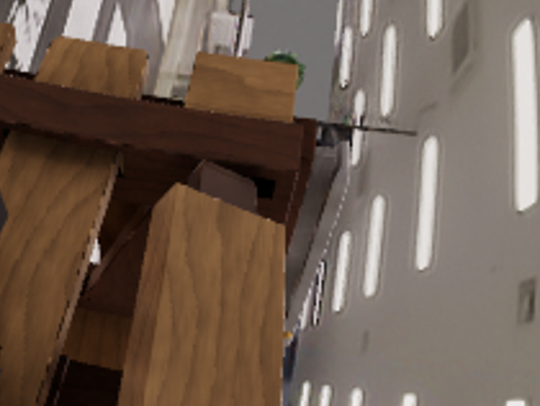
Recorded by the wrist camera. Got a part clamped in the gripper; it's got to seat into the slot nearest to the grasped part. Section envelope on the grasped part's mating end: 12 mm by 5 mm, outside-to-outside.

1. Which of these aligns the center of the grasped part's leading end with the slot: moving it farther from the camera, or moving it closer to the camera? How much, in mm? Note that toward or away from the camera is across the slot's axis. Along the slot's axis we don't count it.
4 mm farther

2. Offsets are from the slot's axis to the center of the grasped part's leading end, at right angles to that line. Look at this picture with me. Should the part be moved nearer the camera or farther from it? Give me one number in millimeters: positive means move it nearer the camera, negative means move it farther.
-4 mm

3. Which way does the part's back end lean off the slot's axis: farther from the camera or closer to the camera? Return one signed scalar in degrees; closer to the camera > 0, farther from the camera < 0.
5

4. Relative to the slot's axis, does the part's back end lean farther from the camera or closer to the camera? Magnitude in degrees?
5° closer
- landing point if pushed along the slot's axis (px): (224,169)

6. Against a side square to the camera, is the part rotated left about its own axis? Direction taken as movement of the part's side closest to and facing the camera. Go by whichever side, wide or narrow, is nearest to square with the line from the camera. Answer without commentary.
no
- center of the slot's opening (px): (232,184)
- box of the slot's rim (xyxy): [194, 169, 272, 198]
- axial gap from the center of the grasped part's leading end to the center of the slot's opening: 1 mm
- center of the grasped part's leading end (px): (224,174)
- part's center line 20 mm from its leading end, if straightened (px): (206,266)

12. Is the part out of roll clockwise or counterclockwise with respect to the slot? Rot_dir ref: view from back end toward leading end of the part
clockwise

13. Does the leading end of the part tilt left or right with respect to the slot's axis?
left
